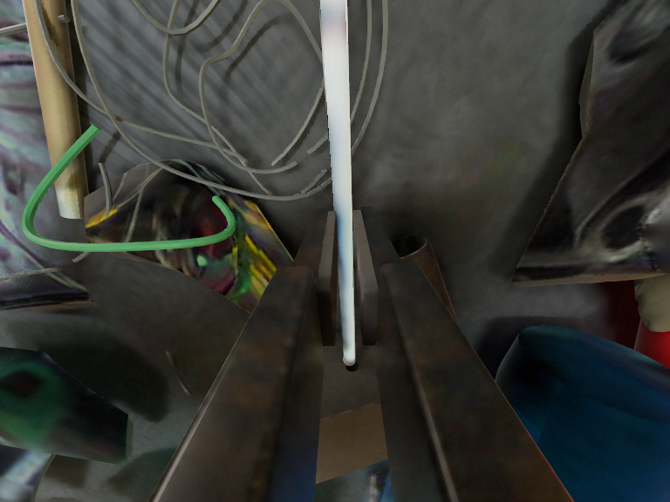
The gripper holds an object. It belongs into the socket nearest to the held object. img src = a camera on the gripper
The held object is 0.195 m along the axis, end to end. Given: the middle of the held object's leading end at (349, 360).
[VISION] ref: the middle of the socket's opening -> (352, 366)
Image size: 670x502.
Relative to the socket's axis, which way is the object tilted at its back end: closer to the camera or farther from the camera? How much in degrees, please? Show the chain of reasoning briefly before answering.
If it were straight, the object would be seen about 46° from end-on
It's seen about 33° from end-on
Its back end leans 46 - 33 = 13° closer to the camera, so its leading end points farther from the camera
=> 13° closer

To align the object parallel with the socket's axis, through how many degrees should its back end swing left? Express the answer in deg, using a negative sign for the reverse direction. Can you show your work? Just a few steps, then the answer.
Leading end at (349, 360)
50 mm back along its center line: (346, 304)
If it were straight, that would be at (339, 293)
The difference has a component of 5.5 px right
At about 1.76 px/mm, that's 5.5 / 1.76 = 3.1 mm
Its back end leans asin(3.1 / 50) = 4° that way, so its leading end points left
=> 4

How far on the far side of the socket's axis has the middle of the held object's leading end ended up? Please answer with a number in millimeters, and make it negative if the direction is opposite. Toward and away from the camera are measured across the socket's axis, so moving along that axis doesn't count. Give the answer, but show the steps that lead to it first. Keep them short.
Leading end at (349, 360), socket at (352, 366)
Gap along the axis ≈ 1.7 mm
Pushed straight in, it lands at (349, 362)
Its miss has a component of 3.6 px farther from the camera
Scale that way ≈ 1.21 px/mm
Offset = 3.6 / 1.21 = 3.0 mm
=> 3.0

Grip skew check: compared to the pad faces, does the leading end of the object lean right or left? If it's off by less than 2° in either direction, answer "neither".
neither
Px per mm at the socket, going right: 1.5
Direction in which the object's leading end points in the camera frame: [0.06, 0.86, 0.50]
